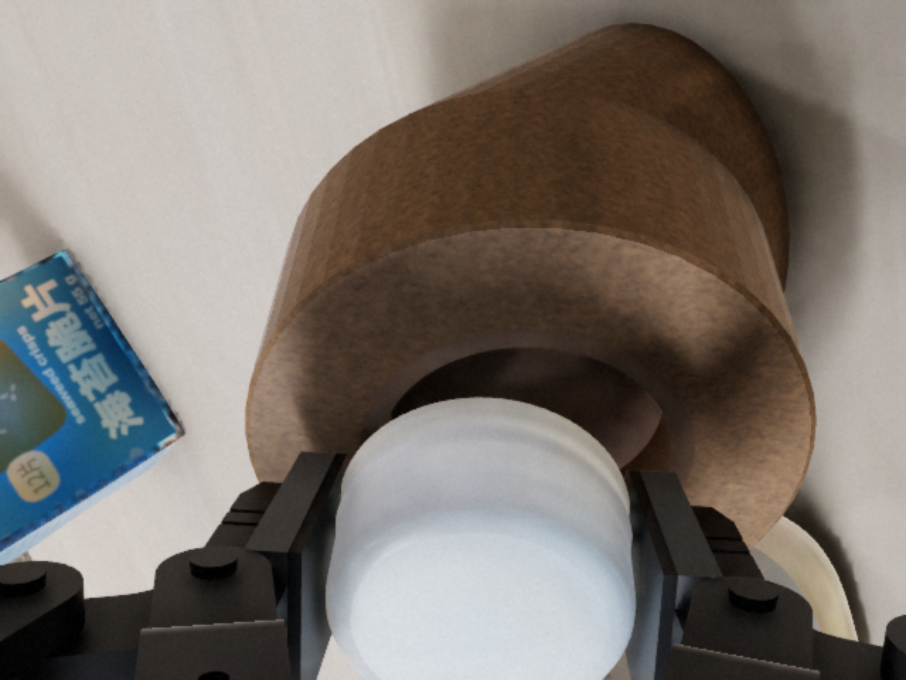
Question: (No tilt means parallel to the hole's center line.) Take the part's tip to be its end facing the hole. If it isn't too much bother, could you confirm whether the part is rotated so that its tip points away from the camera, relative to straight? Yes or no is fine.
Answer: Yes
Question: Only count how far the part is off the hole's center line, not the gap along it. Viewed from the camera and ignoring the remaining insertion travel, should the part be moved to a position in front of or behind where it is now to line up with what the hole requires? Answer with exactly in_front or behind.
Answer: behind
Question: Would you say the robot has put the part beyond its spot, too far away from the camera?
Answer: No
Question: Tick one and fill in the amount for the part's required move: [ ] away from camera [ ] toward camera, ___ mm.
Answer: Away from camera, 0.7 mm
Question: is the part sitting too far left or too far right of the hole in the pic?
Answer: too far left
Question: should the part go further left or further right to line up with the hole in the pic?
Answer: further right
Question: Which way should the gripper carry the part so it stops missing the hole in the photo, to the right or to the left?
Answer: It should carry it to the right.
